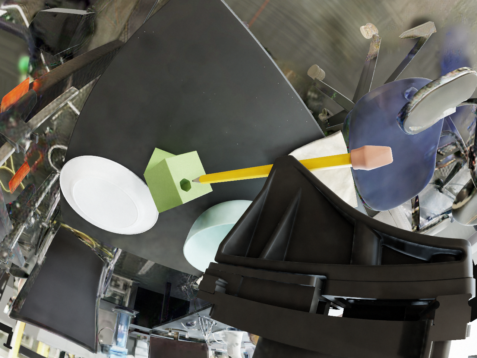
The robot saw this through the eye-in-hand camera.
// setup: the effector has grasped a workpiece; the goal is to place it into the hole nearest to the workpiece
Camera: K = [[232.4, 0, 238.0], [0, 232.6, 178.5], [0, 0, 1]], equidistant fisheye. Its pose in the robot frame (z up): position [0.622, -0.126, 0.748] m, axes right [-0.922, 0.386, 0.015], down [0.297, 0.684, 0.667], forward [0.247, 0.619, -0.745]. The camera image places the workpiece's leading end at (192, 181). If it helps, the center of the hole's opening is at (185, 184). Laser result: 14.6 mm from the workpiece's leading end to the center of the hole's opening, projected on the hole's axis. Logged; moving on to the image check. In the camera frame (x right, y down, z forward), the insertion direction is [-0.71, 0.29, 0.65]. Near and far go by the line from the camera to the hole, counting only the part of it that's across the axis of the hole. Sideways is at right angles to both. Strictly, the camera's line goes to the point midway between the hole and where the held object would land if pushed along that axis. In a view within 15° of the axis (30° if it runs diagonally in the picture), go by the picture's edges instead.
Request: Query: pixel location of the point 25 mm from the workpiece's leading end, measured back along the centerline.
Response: (210, 178)
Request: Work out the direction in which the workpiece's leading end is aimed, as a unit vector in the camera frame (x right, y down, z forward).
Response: [-0.75, 0.09, 0.65]
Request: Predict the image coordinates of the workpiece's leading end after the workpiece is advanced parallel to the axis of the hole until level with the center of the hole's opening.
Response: (184, 185)
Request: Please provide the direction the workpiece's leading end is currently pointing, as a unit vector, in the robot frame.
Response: [0.88, 0.18, -0.44]
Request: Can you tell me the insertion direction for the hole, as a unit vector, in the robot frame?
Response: [0.90, 0.32, -0.30]
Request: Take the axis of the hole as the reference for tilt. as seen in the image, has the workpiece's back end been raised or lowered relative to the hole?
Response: it's been lowered.
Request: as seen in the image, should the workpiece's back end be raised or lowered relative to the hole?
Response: it should be raised.
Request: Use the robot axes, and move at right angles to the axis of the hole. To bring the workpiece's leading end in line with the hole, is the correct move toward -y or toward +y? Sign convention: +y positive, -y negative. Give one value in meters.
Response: +0.0012
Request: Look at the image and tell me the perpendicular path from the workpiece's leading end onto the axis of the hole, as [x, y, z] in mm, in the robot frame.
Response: [-0.8, 1.2, -1.1]
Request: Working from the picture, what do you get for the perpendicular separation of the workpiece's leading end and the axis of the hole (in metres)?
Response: 0.0018 m
